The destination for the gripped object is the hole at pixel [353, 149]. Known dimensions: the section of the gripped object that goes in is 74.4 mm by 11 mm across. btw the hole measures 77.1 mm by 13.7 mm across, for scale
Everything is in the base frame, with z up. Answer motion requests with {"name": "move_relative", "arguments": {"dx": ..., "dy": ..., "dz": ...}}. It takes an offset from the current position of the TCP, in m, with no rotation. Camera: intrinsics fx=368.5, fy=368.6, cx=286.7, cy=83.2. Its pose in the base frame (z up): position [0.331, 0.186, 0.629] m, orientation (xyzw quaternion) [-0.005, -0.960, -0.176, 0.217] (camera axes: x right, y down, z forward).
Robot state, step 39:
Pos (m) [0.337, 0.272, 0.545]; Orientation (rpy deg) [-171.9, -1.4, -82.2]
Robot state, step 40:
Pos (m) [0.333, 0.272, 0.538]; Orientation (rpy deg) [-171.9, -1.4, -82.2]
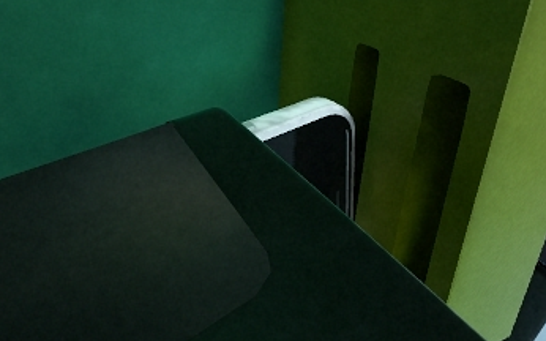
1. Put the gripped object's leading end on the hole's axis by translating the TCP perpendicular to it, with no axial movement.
{"name": "move_relative", "arguments": {"dx": 0.000, "dy": -0.010, "dz": -0.006}}
